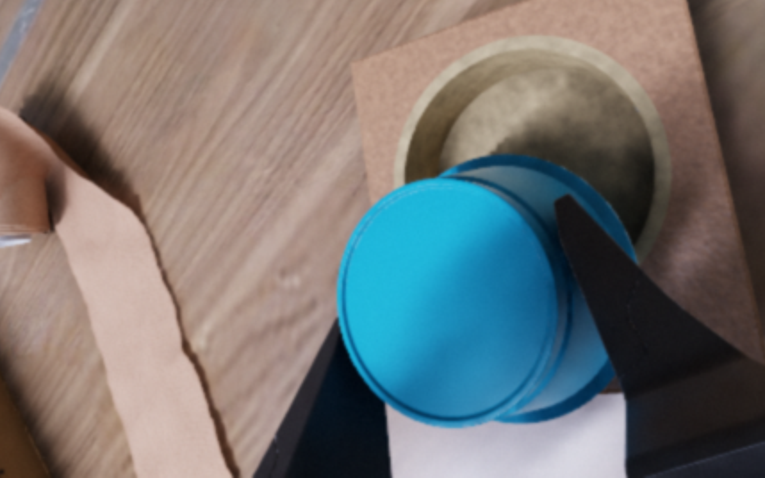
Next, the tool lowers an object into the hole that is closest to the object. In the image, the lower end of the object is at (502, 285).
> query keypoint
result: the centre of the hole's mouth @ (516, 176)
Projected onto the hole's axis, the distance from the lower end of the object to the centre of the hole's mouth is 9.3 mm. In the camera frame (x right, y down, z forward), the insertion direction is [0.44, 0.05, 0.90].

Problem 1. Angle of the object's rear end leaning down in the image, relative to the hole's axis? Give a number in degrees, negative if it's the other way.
-1.4

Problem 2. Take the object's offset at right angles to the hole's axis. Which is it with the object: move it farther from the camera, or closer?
Move it closer to the camera, 3 mm.

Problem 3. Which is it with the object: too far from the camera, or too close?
Too far from the camera, 3 mm.
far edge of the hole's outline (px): (404, 186)
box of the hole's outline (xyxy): [404, 49, 655, 305]
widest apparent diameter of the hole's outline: 259 px
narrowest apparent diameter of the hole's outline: 248 px
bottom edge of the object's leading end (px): (508, 420)
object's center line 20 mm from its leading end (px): (475, 291)
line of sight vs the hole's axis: 18.0°
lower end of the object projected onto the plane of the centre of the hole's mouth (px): (512, 281)
